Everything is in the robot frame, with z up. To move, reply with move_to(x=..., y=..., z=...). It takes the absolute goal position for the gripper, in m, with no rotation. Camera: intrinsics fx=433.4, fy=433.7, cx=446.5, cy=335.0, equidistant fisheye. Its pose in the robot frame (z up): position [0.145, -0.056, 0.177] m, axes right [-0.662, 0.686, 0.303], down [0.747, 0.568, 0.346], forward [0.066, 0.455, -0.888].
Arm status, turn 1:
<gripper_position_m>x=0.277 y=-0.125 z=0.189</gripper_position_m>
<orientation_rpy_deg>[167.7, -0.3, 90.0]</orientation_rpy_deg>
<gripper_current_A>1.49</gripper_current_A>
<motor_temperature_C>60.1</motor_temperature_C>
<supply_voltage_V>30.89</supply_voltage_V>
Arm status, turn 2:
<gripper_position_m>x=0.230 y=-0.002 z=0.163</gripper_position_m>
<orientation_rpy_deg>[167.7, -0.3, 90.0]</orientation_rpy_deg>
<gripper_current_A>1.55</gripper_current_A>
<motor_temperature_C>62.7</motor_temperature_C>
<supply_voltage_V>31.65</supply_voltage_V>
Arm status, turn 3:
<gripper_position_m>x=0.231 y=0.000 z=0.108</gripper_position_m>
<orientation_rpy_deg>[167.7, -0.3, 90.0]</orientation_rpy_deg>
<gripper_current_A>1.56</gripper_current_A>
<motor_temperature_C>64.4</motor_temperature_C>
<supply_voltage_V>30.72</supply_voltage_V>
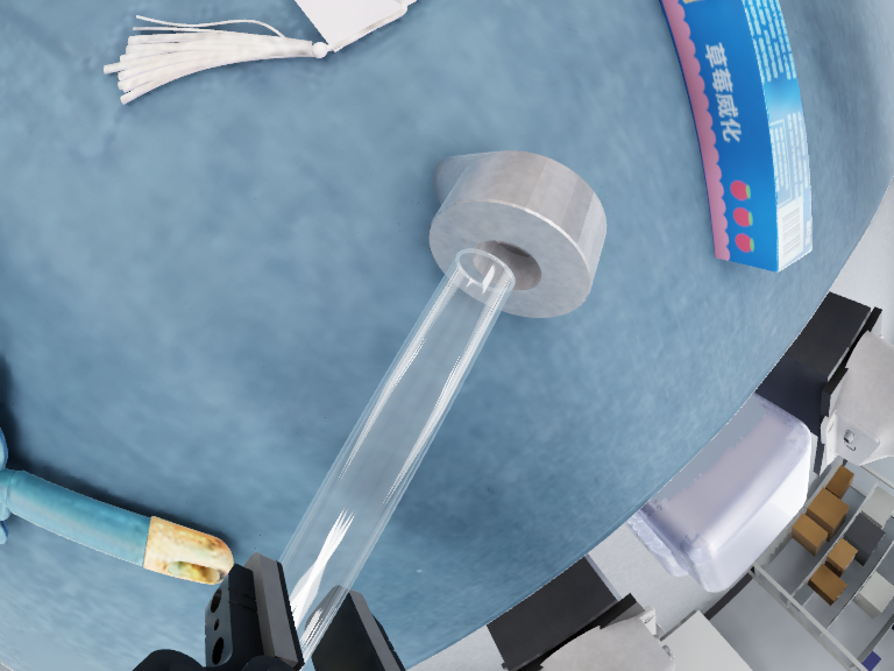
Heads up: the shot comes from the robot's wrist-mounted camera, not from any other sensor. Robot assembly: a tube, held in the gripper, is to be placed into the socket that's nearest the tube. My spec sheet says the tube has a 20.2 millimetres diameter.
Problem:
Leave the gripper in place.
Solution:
move_to(x=0.231, y=0.000, z=0.108)
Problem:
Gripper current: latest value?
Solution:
1.56 A
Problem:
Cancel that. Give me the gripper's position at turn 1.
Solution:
x=0.277 y=-0.125 z=0.189
